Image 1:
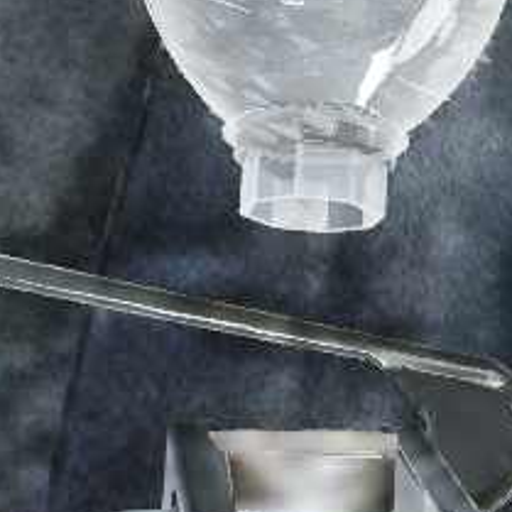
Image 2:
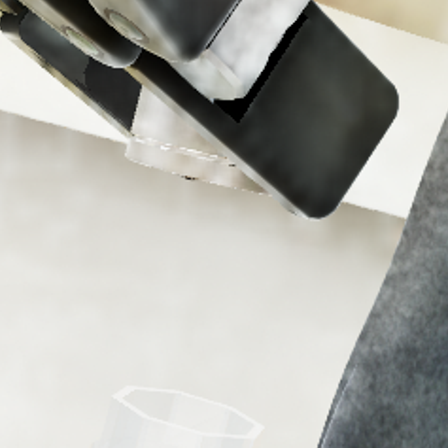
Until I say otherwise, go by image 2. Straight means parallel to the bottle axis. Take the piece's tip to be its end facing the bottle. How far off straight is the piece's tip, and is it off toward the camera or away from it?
3°, toward the camera
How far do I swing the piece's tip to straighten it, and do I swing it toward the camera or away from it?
3°, away from the camera
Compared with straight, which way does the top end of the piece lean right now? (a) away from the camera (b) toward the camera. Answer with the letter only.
a
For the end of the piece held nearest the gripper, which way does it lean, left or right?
left
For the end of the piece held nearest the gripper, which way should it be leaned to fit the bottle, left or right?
right
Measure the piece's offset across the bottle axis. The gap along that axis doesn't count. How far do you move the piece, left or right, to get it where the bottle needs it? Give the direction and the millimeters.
3.6 mm right
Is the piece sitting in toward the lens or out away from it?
in
